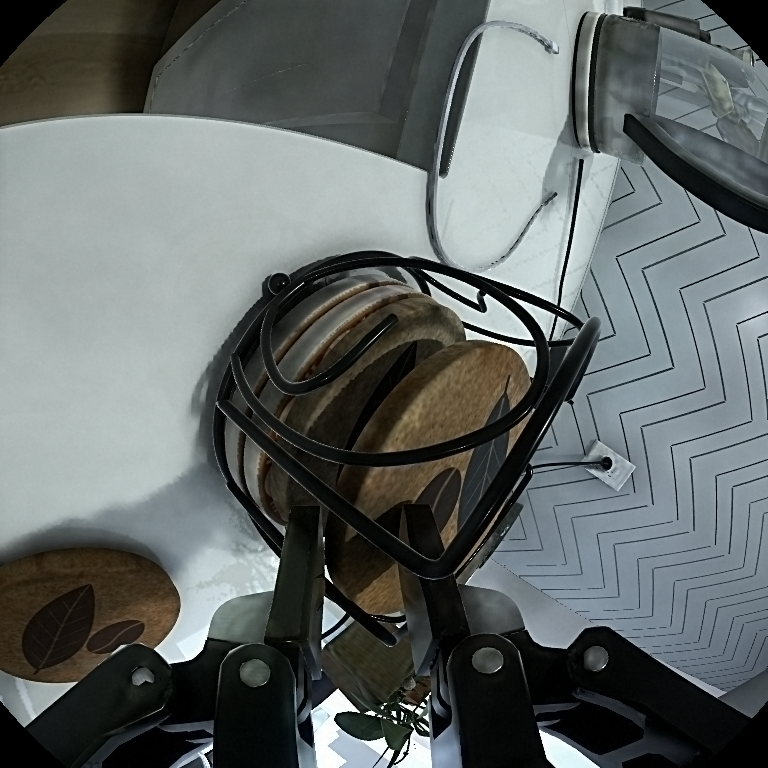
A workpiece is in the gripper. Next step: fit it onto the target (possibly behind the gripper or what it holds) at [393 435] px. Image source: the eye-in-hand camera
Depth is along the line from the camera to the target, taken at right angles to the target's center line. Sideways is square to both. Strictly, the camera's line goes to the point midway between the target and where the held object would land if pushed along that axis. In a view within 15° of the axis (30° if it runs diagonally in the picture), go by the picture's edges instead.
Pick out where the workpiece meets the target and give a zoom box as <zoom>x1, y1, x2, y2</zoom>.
<zoom>140, 260, 580, 700</zoom>
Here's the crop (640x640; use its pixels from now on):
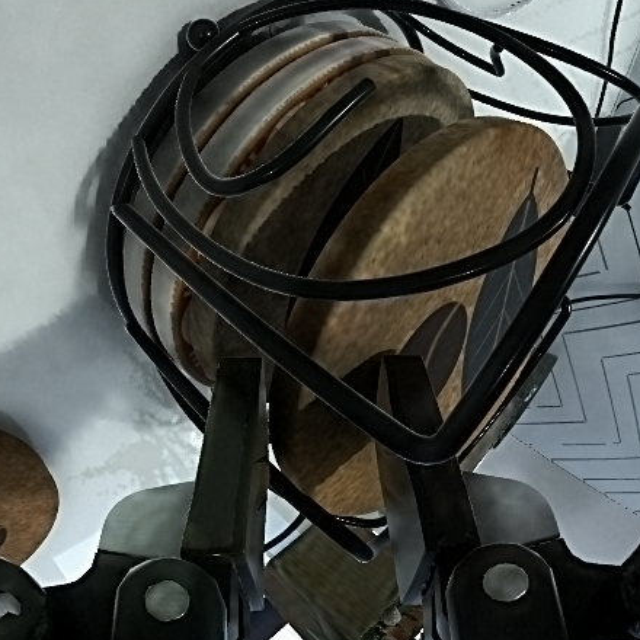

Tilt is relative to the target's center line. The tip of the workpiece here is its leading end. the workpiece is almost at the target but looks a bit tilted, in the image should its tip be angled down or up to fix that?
its tip should be angled up.

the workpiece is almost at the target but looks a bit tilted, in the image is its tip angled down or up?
its tip is angled down.

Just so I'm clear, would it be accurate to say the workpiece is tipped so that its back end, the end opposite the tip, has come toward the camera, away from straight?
Yes
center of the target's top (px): [369, 254]
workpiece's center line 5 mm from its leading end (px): [460, 335]
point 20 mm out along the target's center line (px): [433, 298]
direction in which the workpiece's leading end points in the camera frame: [-0.68, -0.27, 0.68]
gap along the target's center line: 26.1 mm
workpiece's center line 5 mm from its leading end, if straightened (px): [460, 338]
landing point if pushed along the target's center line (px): [358, 267]
